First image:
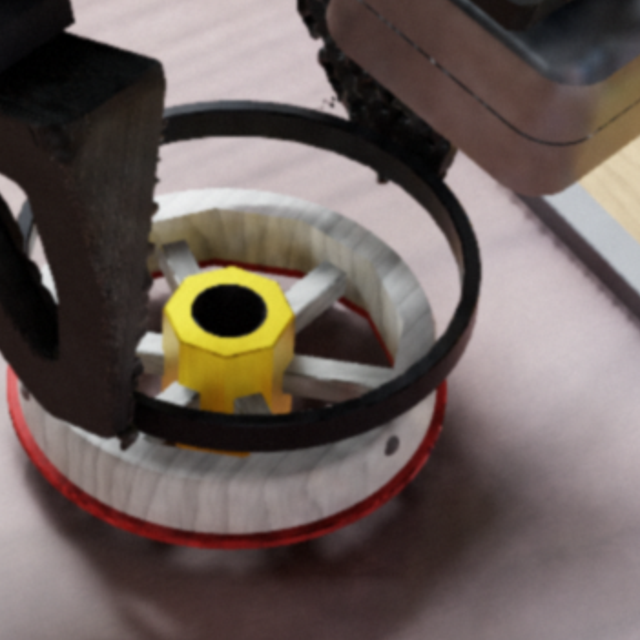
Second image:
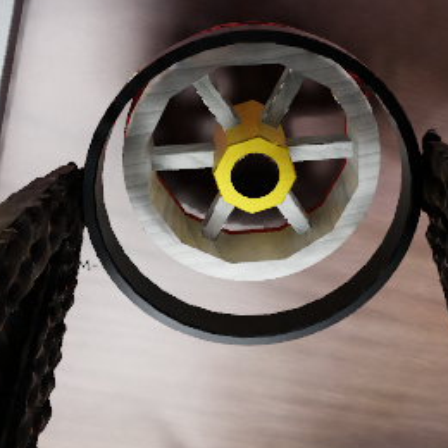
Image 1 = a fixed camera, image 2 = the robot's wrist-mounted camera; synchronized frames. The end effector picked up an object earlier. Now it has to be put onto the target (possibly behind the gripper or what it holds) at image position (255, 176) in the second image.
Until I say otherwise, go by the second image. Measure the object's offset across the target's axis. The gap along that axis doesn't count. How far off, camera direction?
2.6 mm too close to the camera.

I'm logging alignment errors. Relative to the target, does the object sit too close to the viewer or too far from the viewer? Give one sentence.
It sits too close to the viewer.

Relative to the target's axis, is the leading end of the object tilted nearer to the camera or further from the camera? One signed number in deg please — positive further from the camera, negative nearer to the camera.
+1
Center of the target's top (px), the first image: (227, 310)
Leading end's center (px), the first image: (244, 283)
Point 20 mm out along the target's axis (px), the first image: (230, 216)
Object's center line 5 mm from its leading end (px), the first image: (246, 260)
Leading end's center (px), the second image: (253, 182)
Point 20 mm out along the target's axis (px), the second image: (262, 231)
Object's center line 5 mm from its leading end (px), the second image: (255, 195)
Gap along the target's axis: 6.9 mm
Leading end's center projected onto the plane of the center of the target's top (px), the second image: (252, 166)
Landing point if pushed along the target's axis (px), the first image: (243, 315)
